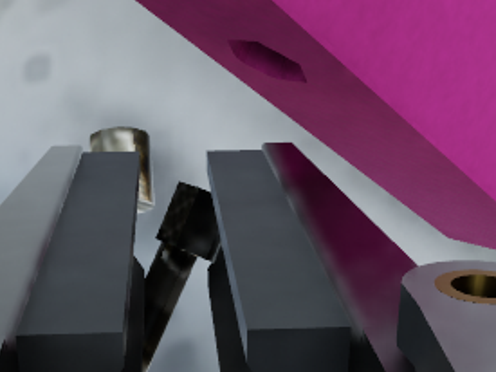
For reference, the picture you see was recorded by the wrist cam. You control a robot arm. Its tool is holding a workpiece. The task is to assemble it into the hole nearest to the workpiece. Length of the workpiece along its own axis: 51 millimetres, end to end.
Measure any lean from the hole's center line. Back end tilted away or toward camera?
away
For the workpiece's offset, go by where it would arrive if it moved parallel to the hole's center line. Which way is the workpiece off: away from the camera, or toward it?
toward
